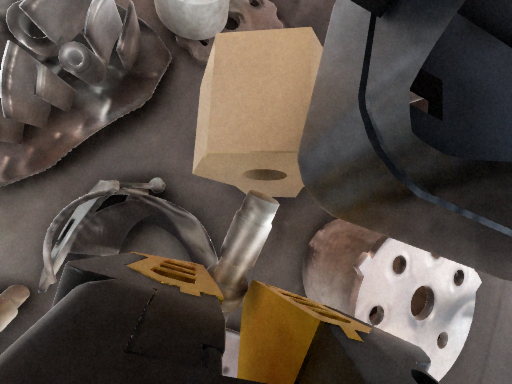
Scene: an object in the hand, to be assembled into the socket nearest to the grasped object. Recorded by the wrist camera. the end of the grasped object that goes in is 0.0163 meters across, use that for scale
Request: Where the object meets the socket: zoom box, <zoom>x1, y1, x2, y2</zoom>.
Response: <zoom>210, 140, 410, 340</zoom>
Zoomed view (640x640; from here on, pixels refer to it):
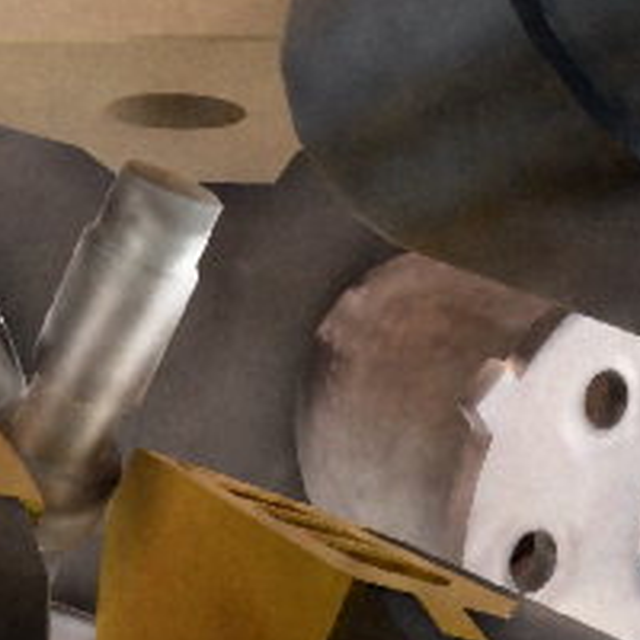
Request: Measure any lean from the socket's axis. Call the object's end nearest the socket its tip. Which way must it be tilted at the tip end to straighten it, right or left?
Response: left
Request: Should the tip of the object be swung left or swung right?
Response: It should be swung left.
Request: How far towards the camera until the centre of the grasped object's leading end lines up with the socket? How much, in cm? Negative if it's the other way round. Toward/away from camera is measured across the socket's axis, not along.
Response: -0.2
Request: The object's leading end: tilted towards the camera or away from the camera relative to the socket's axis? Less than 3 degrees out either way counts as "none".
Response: towards
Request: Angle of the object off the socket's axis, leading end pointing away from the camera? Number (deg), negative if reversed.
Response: -19.0
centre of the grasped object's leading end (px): (173, 180)
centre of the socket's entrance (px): (175, 113)
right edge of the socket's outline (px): (248, 115)
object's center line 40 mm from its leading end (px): (56, 445)
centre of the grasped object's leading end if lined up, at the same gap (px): (172, 183)
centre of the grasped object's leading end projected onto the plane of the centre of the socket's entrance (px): (176, 109)
